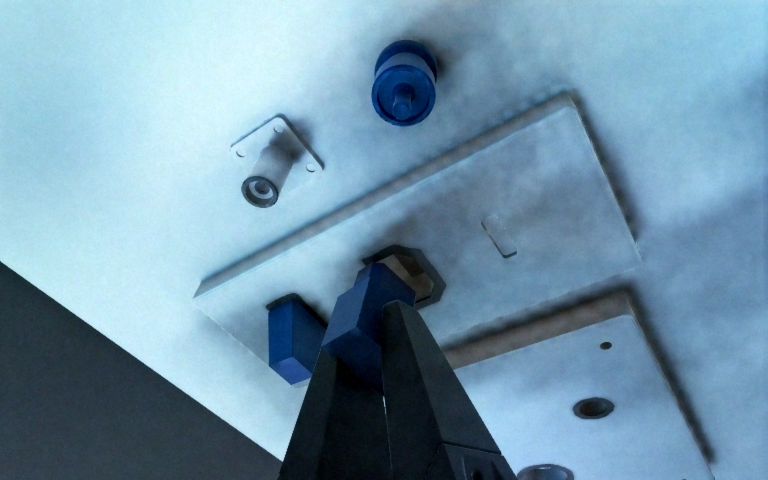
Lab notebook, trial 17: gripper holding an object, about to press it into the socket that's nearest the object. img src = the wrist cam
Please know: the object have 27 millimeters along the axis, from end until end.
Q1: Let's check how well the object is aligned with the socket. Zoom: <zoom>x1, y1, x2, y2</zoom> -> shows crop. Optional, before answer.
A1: <zoom>310, 230, 510, 430</zoom>
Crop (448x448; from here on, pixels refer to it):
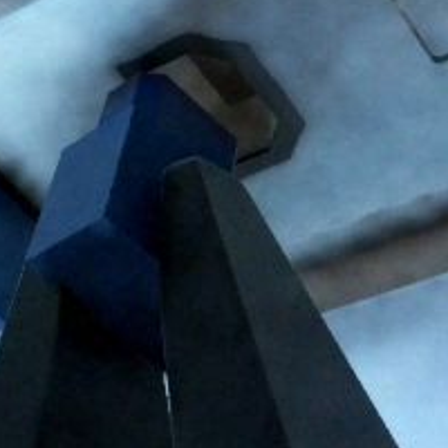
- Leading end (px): (178, 121)
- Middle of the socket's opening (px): (221, 108)
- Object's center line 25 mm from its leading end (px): (140, 287)
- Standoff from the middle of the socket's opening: 3.5 mm
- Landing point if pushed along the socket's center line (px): (180, 102)
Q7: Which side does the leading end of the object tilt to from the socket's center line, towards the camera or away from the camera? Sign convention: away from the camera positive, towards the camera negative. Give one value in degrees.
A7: 1
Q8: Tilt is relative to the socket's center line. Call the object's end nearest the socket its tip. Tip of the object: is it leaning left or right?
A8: Right.
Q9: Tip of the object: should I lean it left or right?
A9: Left.
